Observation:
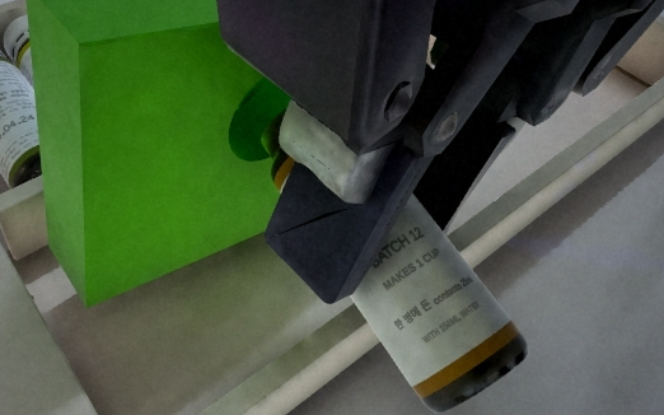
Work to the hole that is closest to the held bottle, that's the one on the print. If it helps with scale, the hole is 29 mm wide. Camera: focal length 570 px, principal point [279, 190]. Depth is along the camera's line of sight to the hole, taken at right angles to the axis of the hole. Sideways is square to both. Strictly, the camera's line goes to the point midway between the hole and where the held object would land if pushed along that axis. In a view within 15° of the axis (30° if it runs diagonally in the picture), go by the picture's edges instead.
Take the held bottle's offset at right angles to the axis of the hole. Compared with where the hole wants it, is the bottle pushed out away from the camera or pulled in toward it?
Pulled in

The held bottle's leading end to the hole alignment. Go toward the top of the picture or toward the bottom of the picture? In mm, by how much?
1 mm down

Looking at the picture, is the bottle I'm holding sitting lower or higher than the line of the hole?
higher

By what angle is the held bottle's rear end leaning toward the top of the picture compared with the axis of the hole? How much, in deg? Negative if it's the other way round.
-11

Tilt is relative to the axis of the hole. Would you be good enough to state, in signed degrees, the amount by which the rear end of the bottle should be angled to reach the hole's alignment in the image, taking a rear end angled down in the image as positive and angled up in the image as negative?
-11°

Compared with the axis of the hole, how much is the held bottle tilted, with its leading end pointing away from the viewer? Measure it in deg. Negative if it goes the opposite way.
-8

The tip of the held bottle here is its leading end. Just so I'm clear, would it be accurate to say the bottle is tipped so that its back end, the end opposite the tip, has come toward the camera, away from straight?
No

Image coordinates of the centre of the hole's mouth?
[276, 114]

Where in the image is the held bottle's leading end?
[293, 123]

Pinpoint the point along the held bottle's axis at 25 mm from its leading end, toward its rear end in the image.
[352, 205]

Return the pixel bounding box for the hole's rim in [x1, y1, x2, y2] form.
[228, 63, 320, 160]

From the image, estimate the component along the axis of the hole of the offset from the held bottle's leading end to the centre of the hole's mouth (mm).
7

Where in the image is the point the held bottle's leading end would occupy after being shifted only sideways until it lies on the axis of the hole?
[294, 131]

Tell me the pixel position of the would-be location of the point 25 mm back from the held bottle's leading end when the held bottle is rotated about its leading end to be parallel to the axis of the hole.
[364, 187]

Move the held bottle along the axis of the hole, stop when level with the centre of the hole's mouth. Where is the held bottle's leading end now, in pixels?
[274, 106]

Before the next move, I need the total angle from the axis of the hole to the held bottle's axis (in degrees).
13
